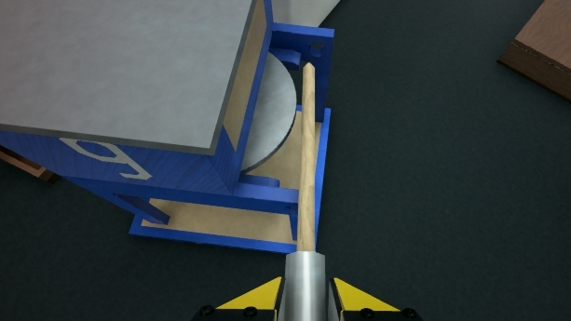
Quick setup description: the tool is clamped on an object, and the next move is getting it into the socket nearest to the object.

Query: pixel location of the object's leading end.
(309, 64)
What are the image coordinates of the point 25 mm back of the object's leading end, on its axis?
(308, 88)
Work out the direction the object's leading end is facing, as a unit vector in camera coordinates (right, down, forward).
[0.01, -0.86, 0.51]
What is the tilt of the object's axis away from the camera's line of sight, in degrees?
35
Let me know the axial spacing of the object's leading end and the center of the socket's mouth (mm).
12.2
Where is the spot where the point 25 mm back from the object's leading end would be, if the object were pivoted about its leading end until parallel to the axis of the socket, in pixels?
(304, 93)
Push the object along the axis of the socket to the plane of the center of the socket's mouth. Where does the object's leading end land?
(311, 51)
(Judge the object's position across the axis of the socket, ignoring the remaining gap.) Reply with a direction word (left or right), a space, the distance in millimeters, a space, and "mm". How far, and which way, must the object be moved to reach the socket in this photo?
right 3.9 mm
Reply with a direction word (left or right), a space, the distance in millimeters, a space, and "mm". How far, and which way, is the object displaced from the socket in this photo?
left 3.9 mm
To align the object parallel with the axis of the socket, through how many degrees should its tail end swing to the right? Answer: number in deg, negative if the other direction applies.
-5
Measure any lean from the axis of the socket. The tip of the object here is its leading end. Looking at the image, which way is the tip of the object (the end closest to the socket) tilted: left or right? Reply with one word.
left
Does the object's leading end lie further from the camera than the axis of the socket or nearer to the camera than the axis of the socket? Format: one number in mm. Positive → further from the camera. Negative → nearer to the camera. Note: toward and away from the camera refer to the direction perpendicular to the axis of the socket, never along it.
2.8
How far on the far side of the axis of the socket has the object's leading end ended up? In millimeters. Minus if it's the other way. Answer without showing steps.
2.8
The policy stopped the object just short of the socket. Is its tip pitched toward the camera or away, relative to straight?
Its tip is pitched away from the camera.
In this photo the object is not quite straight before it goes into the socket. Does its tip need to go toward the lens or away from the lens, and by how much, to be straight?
Toward the lens, 11°
